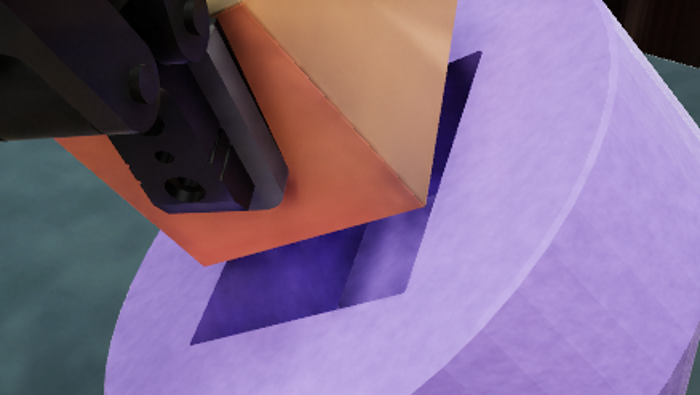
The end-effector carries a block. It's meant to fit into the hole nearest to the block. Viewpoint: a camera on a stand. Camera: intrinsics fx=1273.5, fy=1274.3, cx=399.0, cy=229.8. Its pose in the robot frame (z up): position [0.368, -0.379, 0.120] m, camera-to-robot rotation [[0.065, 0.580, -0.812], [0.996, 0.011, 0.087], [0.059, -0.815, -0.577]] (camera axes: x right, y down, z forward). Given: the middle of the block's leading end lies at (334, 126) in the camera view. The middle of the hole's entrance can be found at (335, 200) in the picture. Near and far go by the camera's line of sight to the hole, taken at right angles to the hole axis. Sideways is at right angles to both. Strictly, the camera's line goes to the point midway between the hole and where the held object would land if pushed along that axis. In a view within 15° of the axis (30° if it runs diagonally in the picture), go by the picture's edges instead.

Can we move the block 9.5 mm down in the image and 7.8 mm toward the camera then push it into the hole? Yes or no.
No. Swing the block's back end 8.2 degrees away from the camera, pivoting on its leading end. Turn it 4.1 degrees clockwise, as seen from its back end. Then make that move, and guide it straight in.

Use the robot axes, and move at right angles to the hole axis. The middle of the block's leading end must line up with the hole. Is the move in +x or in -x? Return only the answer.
+x

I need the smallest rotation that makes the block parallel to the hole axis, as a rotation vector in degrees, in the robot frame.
[3, -6, -5]

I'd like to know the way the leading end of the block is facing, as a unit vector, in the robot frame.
[-0.15, 0.62, -0.77]
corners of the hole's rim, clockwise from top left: (284, 130), (485, 48), (405, 292), (186, 351)
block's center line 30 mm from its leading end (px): (231, 23)
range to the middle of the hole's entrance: 23.6 cm
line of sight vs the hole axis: 62.6 degrees
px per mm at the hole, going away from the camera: 2.5
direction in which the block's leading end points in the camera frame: [0.56, 0.54, 0.62]
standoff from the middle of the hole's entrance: 7.1 mm
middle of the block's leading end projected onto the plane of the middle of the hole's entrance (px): (357, 150)
